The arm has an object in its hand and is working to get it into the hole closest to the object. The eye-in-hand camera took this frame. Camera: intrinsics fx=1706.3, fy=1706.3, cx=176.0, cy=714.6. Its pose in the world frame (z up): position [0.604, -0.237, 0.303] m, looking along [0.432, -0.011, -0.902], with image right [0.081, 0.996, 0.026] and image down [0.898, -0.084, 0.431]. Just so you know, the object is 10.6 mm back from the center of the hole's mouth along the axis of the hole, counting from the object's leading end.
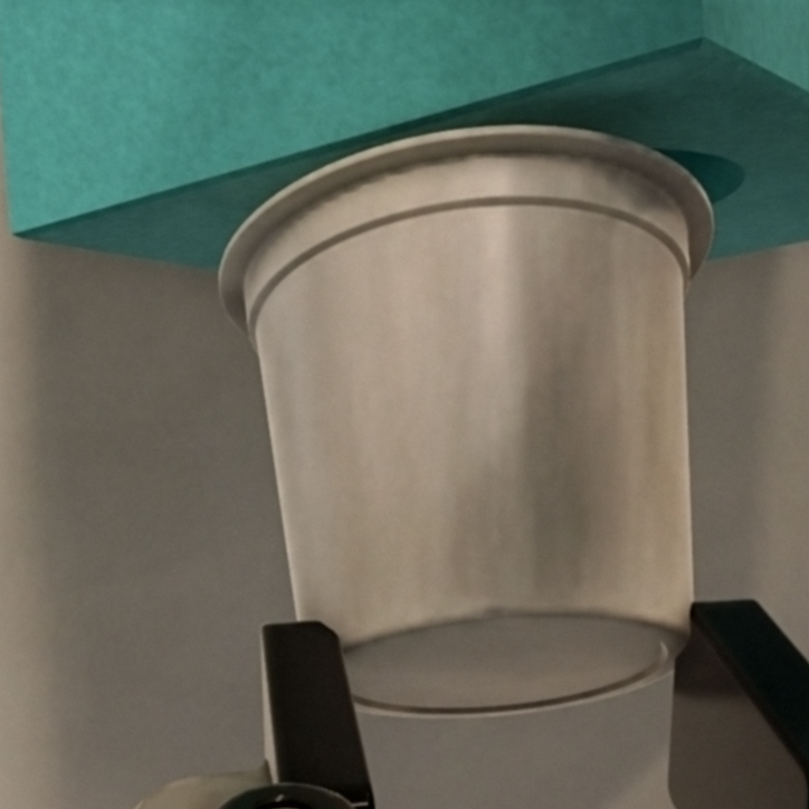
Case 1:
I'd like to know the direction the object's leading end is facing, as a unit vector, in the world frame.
[-0.76, 0.04, -0.64]
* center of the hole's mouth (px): (507, 211)
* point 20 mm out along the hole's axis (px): (519, 381)
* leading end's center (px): (460, 266)
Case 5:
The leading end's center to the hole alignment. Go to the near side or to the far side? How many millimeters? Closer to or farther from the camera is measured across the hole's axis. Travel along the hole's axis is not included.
28 mm to the far side
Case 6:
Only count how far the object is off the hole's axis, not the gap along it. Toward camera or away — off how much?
28 mm toward the camera.
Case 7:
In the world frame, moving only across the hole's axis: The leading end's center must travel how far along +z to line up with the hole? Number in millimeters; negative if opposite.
-24
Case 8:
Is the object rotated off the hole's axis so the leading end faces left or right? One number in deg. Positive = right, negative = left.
-1.1
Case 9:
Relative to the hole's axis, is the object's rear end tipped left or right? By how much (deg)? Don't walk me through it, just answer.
1.1 degrees right
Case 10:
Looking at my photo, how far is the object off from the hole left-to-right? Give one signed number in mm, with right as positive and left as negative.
-5 mm
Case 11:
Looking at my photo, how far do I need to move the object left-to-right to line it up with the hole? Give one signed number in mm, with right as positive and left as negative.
+5 mm
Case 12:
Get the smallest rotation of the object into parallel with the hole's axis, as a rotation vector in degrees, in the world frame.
[-1, 18, 2]
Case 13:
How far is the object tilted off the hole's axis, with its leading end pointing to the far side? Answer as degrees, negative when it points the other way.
18.3
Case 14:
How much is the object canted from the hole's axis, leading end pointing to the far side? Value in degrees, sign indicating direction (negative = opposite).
18.3
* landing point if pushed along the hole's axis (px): (453, 162)
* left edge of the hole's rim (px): (283, 240)
